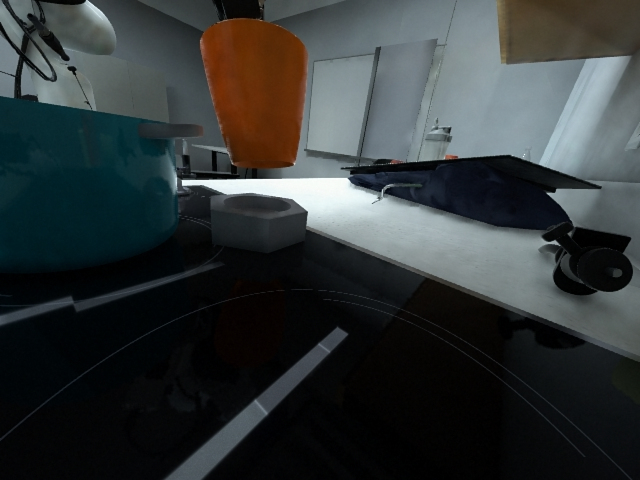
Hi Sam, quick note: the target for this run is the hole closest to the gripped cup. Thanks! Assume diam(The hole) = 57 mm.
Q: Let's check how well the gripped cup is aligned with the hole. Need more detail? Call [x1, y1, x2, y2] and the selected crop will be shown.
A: [100, 0, 390, 290]
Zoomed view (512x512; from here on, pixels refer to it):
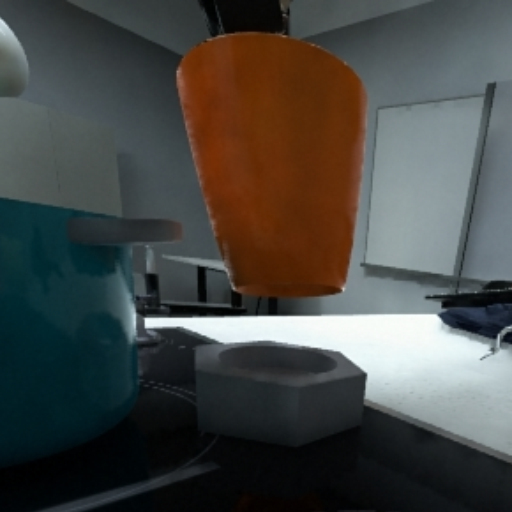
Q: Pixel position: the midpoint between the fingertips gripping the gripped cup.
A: (292, 168)
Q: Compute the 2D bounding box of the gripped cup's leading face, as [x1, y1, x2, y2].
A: [232, 283, 344, 297]
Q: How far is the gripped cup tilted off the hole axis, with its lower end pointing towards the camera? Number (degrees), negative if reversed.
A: +12
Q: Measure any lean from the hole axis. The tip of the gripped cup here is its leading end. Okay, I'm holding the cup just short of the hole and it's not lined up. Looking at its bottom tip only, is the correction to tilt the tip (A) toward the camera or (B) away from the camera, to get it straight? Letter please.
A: B
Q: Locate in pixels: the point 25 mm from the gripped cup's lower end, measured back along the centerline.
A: (286, 234)
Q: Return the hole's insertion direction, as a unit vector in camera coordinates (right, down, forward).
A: [-0.13, 0.92, 0.36]
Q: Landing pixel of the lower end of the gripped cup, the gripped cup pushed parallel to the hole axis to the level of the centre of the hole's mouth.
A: (287, 360)
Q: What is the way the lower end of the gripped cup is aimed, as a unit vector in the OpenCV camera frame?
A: [0.02, 0.98, 0.19]
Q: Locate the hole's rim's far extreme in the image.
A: (281, 346)
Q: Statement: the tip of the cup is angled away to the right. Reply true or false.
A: true
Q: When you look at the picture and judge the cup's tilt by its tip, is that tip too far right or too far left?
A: The tip is too far right.
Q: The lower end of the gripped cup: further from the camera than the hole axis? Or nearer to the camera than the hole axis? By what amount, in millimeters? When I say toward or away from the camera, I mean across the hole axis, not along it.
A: Can't tell exactly from this view: probably between 4 mm nearer and 11 mm further. I'd look again from closer, or from another side.
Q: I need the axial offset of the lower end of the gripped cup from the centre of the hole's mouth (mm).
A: 33
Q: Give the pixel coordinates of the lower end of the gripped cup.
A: (290, 291)
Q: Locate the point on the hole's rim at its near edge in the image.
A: (279, 374)
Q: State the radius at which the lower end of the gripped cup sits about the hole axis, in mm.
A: 4
